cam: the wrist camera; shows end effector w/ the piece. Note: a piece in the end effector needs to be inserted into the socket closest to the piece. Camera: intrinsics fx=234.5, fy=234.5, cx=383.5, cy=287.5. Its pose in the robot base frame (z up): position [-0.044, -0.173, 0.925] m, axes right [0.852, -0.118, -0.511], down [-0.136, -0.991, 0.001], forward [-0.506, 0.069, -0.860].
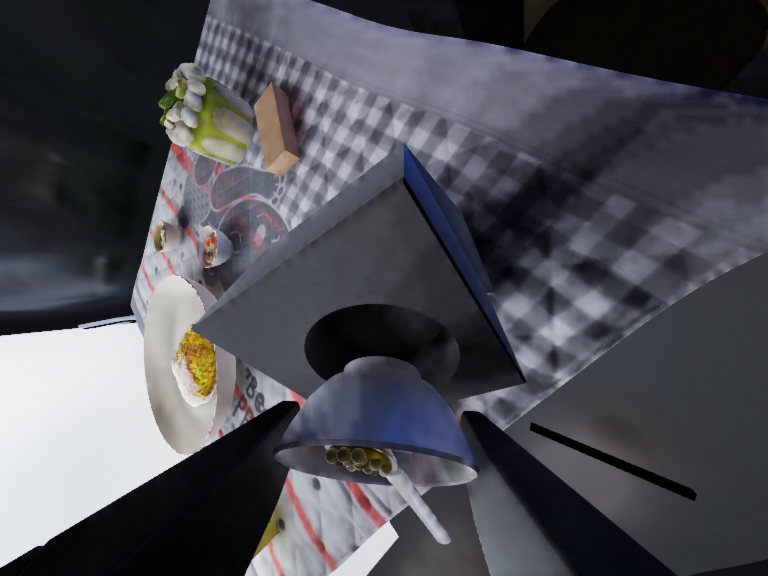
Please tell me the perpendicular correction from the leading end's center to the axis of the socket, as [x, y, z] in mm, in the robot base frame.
[0.6, 1.9, 1.5]

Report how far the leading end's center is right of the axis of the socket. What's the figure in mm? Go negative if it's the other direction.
0.6

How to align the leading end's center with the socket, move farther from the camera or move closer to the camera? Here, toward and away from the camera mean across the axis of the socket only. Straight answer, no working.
Closer

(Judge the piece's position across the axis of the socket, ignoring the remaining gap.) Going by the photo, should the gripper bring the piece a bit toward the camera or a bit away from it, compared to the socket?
A bit toward the camera, 2.4 mm.

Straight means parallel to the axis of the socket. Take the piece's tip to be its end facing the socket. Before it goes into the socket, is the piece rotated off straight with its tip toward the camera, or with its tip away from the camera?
It's rotated with its tip toward the camera.

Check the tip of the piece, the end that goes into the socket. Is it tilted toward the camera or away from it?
Toward the camera

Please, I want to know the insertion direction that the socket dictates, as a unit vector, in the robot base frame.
[-0.26, 0.66, -0.71]
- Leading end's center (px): [381, 376]
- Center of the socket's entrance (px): [380, 360]
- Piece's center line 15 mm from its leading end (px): [376, 441]
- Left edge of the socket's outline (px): [305, 354]
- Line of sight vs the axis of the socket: 55°
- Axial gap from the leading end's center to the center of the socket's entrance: 3.0 mm
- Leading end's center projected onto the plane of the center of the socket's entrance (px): [382, 366]
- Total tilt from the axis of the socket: 6°
